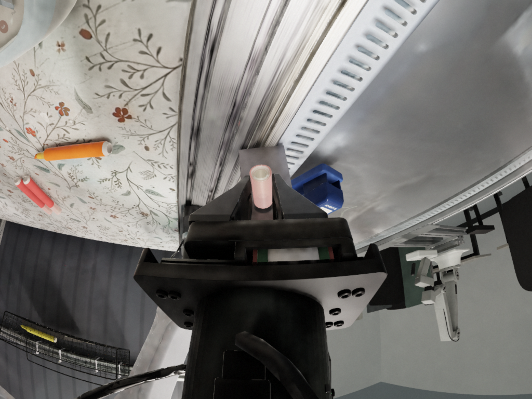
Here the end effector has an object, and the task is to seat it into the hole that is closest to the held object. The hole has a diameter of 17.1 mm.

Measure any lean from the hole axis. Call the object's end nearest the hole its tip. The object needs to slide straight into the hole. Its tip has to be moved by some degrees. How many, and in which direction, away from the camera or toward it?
7 degrees, away from the camera.
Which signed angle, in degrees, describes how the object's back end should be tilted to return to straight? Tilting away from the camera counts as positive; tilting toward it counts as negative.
-7°
